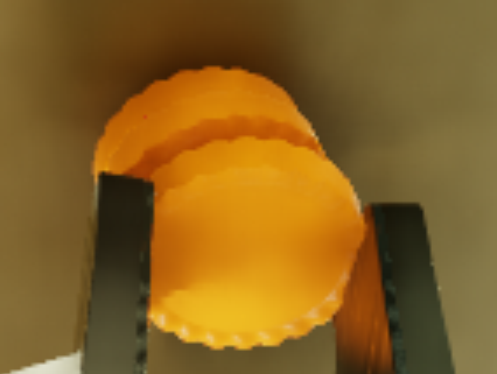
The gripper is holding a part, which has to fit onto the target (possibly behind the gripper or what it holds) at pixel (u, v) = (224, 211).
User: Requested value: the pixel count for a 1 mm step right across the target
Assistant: 7.3
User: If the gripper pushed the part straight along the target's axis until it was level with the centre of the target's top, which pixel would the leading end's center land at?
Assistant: [236, 212]
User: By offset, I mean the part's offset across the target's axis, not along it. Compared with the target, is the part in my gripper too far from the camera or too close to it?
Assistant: It's too far from the camera.
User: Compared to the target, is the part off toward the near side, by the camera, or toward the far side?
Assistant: Toward the far side, 1 mm.
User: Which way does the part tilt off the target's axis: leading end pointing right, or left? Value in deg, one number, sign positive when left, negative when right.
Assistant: -10
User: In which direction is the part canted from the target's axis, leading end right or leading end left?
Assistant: Right
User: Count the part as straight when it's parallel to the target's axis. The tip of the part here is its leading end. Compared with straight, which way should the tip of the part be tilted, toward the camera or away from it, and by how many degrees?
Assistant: Toward the camera, 3°
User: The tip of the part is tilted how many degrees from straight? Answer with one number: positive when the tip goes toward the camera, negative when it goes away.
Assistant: -3°
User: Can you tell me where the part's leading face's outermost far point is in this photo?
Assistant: [271, 309]
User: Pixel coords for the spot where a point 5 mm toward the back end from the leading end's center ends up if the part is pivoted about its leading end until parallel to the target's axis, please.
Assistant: [252, 255]
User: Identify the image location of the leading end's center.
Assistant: [243, 230]
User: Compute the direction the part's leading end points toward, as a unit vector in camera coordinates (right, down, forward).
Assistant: [-0.09, -0.54, 0.84]
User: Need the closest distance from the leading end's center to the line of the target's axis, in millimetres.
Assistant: 2 mm
